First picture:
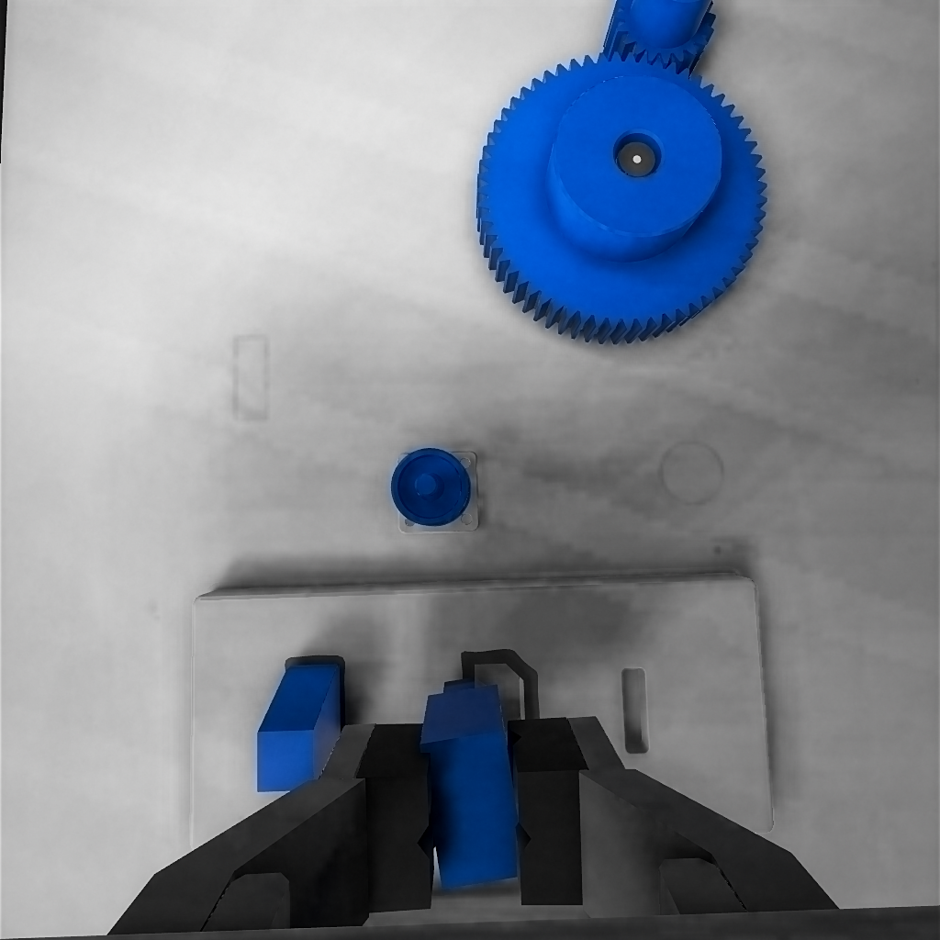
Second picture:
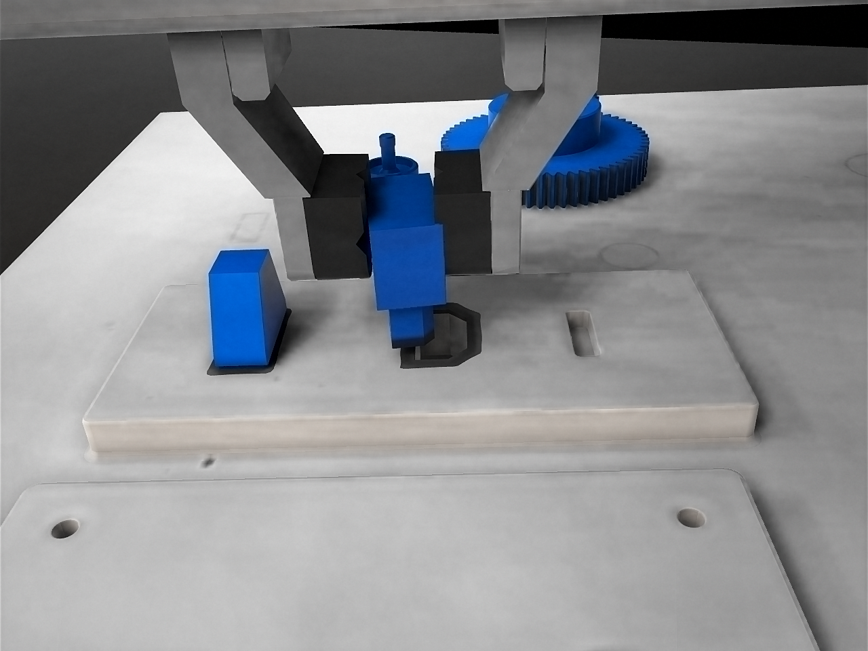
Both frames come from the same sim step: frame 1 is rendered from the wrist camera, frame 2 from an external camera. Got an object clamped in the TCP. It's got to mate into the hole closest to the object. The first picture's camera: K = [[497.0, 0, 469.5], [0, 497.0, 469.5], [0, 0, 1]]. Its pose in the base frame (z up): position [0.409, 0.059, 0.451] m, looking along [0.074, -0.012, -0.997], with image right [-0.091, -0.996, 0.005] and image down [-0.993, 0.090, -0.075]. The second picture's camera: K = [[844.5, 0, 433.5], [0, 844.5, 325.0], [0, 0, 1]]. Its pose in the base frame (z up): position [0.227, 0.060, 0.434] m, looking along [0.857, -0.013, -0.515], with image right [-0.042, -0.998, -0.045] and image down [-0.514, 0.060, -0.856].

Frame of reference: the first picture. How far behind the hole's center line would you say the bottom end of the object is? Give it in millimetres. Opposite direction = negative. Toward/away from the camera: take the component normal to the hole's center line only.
0.0
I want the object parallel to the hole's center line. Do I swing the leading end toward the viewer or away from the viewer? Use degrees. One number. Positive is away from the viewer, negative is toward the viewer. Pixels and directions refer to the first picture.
+3.5
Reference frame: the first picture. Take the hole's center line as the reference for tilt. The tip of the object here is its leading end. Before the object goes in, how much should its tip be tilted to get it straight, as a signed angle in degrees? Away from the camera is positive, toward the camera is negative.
+3.5°
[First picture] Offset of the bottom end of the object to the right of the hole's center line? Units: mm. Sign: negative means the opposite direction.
-5.9
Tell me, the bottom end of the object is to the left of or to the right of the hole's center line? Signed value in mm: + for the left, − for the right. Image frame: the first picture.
+5.9
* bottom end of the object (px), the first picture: [471, 720]
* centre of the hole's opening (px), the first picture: [500, 711]
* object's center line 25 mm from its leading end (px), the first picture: [473, 805]
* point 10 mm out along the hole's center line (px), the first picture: [504, 733]
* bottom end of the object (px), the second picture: [410, 321]
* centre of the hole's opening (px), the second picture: [441, 333]
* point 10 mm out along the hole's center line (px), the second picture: [439, 288]
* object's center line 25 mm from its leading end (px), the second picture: [401, 205]
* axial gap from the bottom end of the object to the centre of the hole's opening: 3.1 mm
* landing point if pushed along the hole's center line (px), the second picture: [411, 335]
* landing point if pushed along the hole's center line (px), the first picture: [471, 714]
